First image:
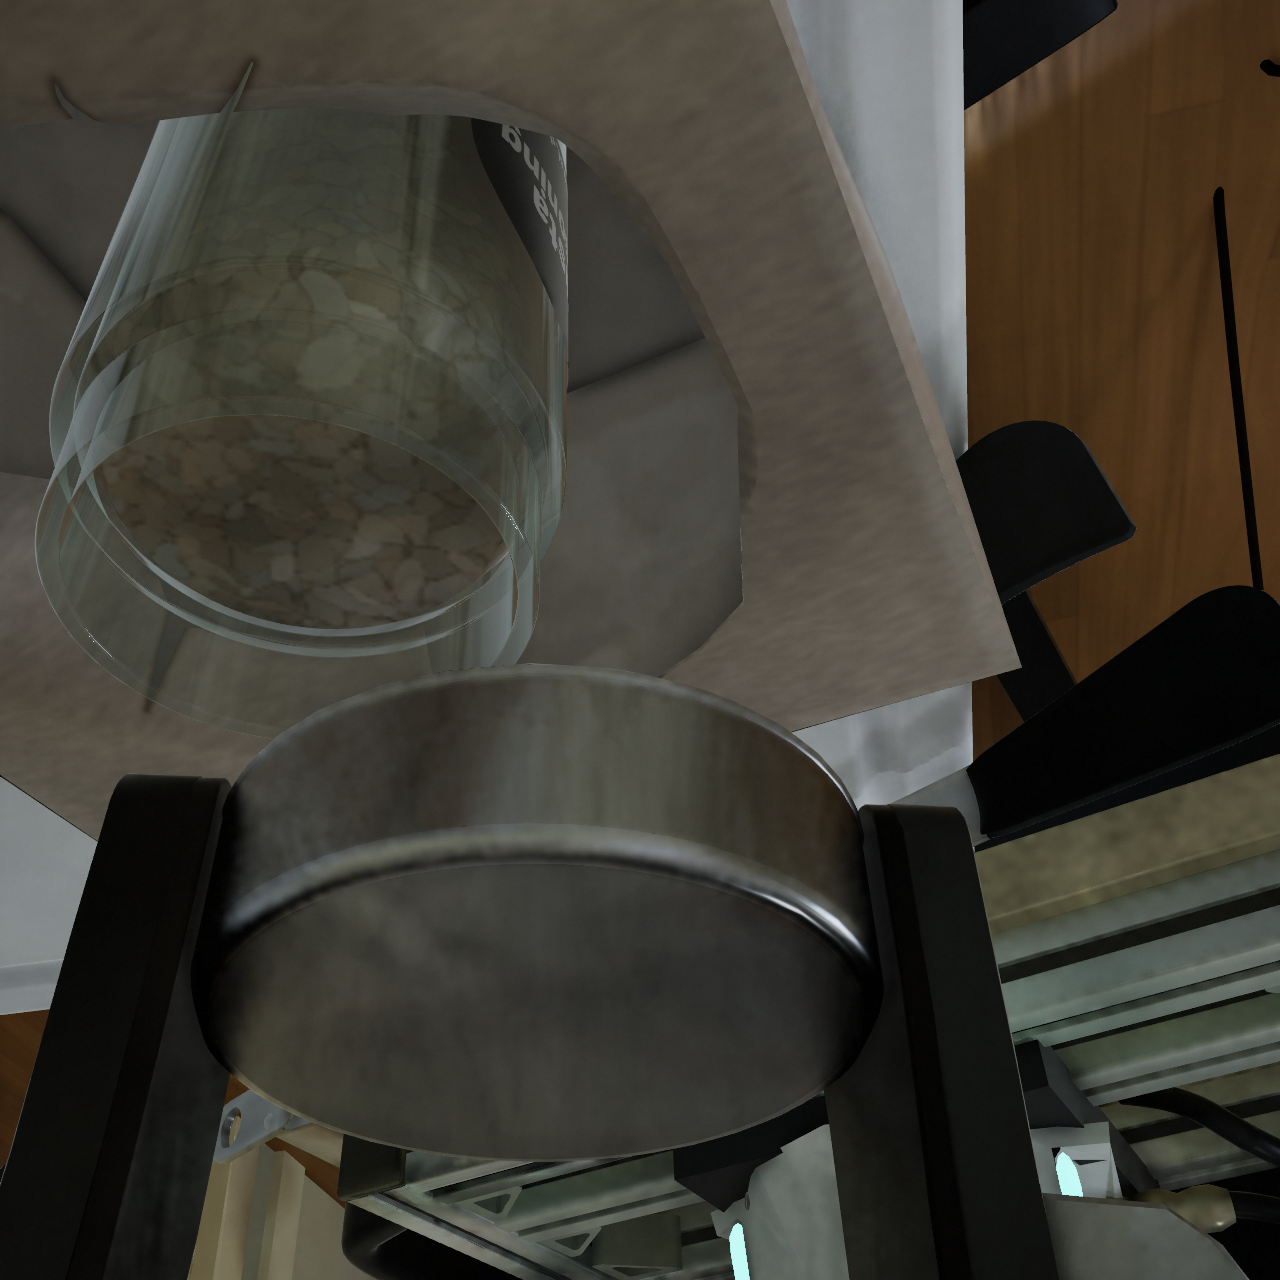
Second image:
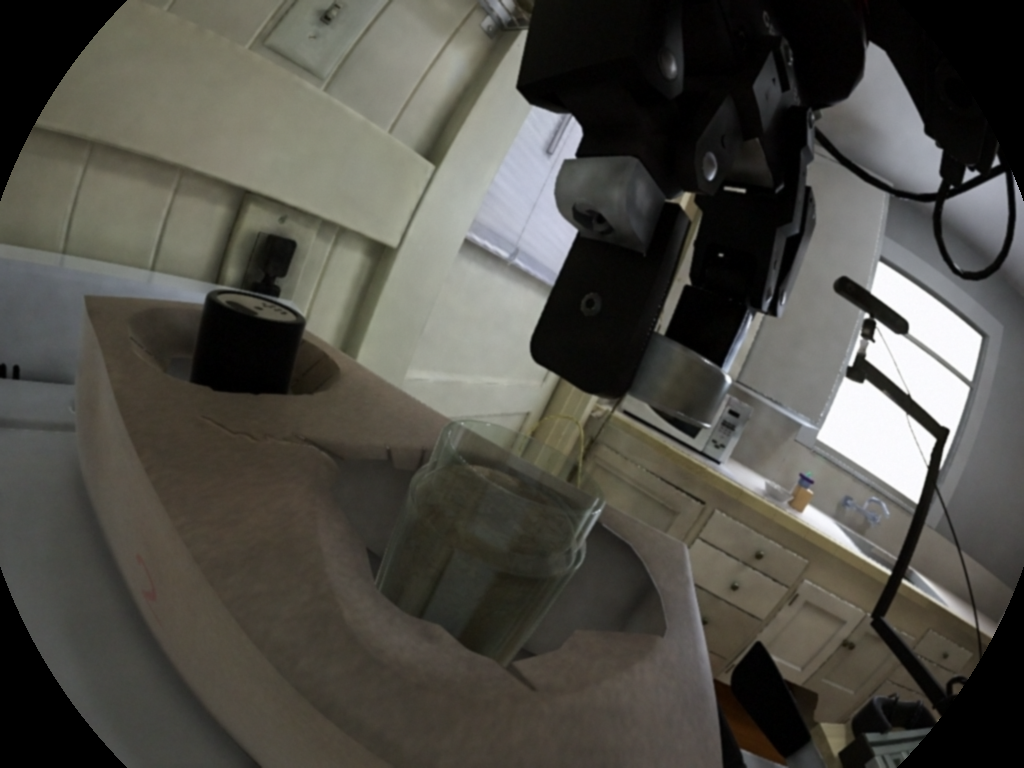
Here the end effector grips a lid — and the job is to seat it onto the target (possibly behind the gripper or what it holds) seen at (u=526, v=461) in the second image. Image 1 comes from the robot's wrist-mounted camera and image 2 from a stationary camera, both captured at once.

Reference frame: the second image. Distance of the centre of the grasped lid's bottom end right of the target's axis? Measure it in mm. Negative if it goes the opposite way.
13.3
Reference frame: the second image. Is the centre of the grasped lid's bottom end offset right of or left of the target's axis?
right
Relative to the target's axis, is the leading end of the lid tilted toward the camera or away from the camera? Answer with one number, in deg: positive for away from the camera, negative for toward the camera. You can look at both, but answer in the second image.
1
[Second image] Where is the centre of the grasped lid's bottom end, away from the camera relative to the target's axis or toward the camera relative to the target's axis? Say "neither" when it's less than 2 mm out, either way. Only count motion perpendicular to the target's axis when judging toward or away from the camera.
away
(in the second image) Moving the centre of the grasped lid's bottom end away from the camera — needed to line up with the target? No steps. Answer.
no
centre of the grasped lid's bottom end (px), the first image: x=544, y=865
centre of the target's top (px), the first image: x=293, y=594
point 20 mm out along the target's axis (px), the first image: x=255, y=801
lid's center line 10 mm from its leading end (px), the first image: x=541, y=995
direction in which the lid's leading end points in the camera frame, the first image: [-0.02, -0.75, 0.66]
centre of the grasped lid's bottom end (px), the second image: x=628, y=386
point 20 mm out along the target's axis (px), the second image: x=566, y=377
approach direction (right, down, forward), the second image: [-0.40, 0.90, 0.17]
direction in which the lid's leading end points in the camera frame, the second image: [-0.40, 0.90, 0.19]
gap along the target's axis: 23.0 mm
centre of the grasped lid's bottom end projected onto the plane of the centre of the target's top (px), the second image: x=586, y=468
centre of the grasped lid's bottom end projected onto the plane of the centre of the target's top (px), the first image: x=547, y=626
